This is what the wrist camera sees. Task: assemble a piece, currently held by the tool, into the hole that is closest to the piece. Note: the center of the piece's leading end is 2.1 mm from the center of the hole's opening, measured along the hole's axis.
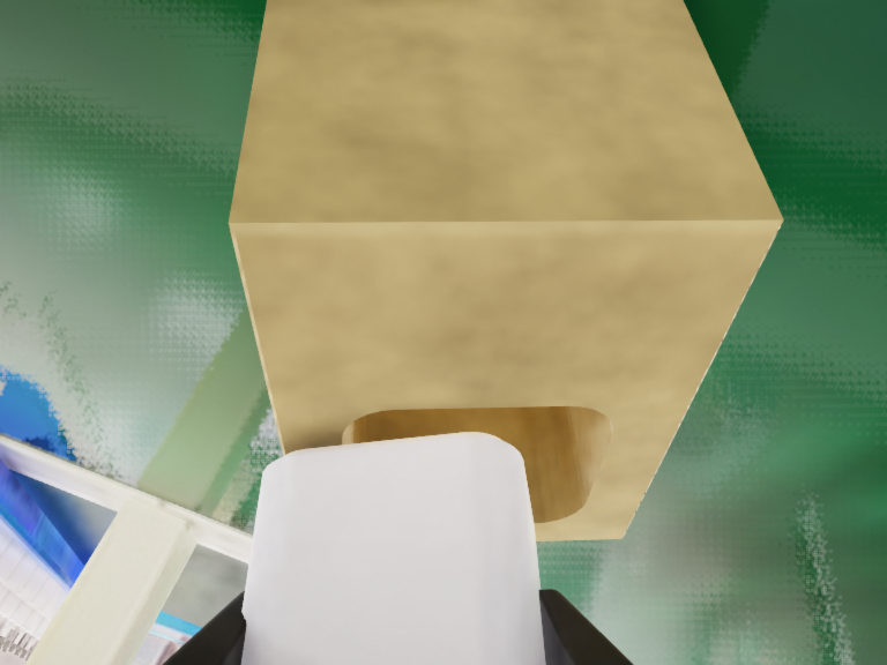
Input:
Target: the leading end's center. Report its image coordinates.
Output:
(405, 495)
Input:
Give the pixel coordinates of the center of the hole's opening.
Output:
(473, 473)
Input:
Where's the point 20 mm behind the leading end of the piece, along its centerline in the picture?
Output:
(403, 625)
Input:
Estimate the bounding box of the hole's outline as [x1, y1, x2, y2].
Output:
[341, 406, 613, 527]
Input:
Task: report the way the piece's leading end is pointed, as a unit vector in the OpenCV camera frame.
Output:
[-0.02, -0.76, 0.65]
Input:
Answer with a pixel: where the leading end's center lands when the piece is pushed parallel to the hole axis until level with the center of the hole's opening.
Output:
(405, 483)
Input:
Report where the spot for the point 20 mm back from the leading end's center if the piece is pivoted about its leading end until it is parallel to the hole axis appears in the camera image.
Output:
(408, 627)
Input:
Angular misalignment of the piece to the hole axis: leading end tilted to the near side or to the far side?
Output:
Far side
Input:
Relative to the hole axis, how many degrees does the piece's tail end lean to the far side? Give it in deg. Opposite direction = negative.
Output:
-2
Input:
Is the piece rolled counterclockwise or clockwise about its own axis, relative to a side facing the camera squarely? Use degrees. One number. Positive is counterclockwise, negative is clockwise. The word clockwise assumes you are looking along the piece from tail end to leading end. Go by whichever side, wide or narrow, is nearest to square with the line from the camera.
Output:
12
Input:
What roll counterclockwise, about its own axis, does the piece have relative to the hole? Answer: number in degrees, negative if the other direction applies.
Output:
11
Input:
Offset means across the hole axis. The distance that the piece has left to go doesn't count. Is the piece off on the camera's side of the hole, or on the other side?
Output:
the other side
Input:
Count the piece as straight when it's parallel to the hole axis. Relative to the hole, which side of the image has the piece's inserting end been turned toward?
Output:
Right
